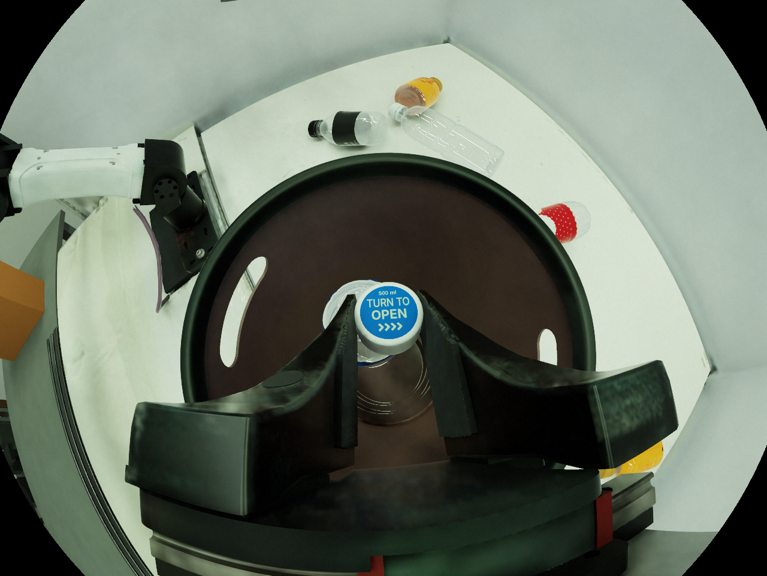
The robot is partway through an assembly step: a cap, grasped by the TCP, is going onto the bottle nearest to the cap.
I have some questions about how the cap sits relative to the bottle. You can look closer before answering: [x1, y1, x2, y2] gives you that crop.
[330, 240, 480, 390]
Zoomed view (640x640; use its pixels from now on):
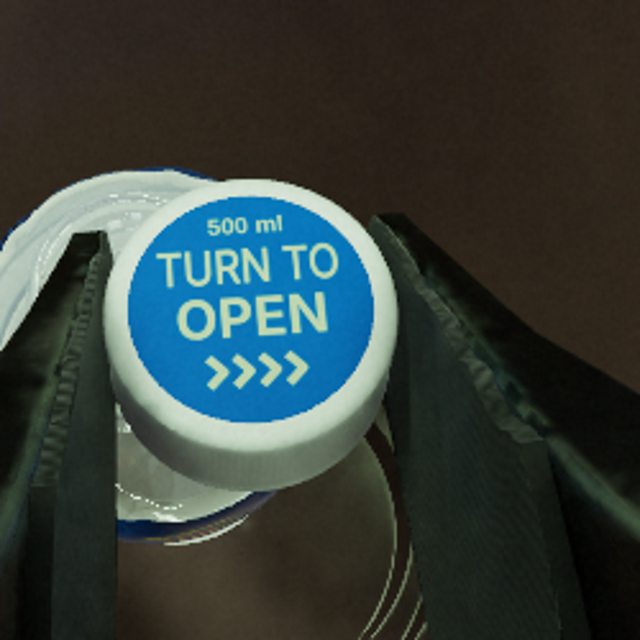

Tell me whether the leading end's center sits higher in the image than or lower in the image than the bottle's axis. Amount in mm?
lower, 11.6 mm

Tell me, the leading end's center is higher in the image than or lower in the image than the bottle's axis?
lower

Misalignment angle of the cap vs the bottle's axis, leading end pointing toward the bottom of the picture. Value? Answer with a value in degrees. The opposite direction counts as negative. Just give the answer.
11

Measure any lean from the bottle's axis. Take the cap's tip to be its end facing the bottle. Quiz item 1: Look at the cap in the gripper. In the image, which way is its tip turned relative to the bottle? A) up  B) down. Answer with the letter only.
B
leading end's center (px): [249, 356]
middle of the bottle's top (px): [130, 284]
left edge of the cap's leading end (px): [110, 357]
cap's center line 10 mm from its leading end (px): [250, 323]
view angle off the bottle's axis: 14 deg

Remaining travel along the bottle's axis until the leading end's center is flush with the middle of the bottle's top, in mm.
Can't tell exactly from nearly end-on: about 12 to 29 mm. A side view would settle it.
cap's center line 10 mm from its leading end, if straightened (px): [252, 340]
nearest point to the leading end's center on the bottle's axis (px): [121, 255]
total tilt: 11 deg
